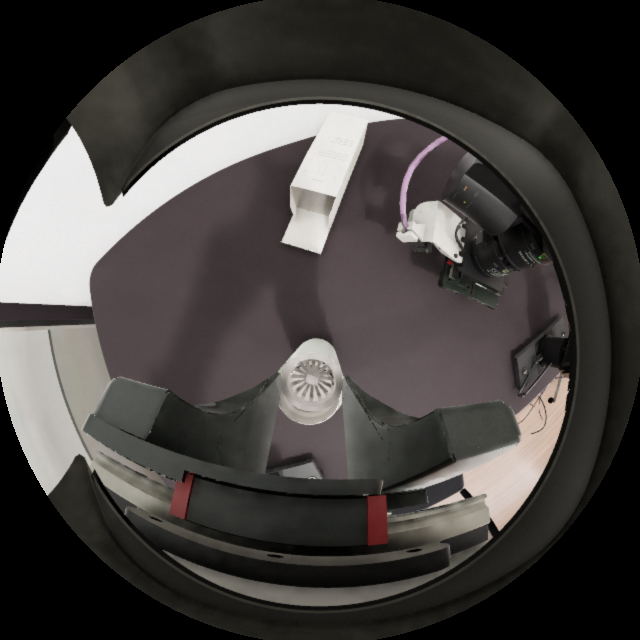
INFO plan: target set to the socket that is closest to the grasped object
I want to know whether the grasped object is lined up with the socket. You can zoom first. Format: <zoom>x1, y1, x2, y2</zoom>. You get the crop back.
<zoom>250, 320, 400, 470</zoom>
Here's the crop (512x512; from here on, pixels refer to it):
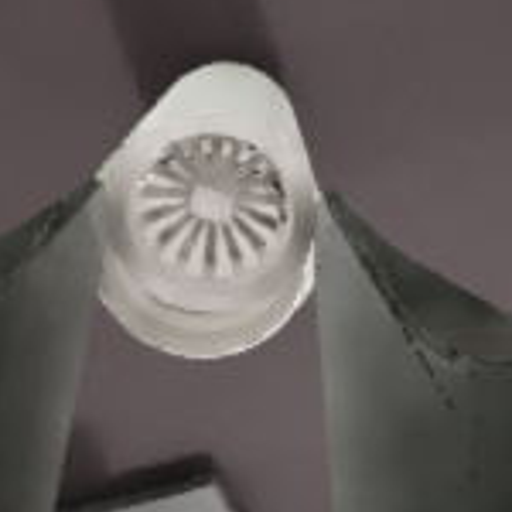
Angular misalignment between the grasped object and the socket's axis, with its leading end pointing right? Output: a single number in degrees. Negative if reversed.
-0.3
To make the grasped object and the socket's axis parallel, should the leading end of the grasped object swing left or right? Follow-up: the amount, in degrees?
Right, 0.3°
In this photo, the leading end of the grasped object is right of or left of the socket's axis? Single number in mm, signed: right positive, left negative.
0.4
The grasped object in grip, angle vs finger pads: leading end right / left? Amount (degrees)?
Right, 0.4°
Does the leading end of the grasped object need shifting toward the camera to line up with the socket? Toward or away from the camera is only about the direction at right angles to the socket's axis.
No
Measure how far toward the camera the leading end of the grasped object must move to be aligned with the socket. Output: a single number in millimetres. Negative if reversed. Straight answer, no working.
-16.2
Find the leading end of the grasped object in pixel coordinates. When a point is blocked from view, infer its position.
[214, 194]
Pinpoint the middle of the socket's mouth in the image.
[198, 260]
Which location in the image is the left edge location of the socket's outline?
[94, 236]
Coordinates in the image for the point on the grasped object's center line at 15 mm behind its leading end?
[210, 212]
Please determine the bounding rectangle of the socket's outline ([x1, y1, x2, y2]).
[94, 158, 303, 353]
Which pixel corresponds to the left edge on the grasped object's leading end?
[145, 179]
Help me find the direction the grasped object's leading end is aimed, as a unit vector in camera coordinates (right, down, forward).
[0.02, 0.00, 1.00]
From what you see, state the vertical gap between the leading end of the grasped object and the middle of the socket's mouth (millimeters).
0.5 mm
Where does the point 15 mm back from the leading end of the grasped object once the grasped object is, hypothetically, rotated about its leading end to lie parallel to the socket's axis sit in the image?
[209, 213]
